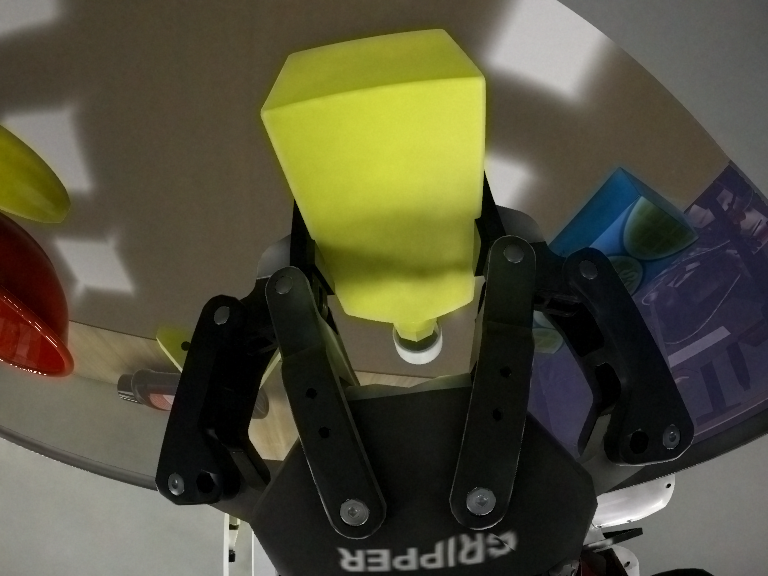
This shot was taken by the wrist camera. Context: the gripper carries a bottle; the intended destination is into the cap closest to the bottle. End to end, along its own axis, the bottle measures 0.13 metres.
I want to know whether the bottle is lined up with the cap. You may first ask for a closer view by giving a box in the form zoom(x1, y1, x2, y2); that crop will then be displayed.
zoom(340, 230, 510, 400)
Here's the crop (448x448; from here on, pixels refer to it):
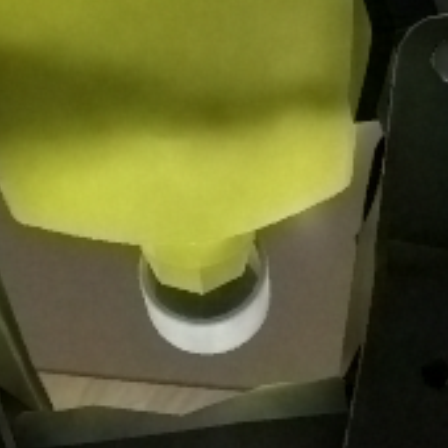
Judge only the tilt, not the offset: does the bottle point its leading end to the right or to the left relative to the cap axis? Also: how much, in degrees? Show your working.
Leading end at (198, 243)
50 mm back along its center line: (171, 77)
If it were straight, that would be at (166, 77)
The difference has a component of 5.4 px to the right
At about 6.72 px/mm, that's 5.4 / 6.72 = 0.8 mm
Its rear end leans asin(0.8 / 50) = 1° that way, so its leading end points to the left
Answer: left, 1°
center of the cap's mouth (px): (203, 267)
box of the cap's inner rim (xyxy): [147, 219, 259, 318]
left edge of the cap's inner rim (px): (147, 278)
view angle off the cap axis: 29°
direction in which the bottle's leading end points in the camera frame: [0.15, 0.57, 0.81]
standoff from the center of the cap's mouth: 12.8 mm
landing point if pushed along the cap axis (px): (203, 274)
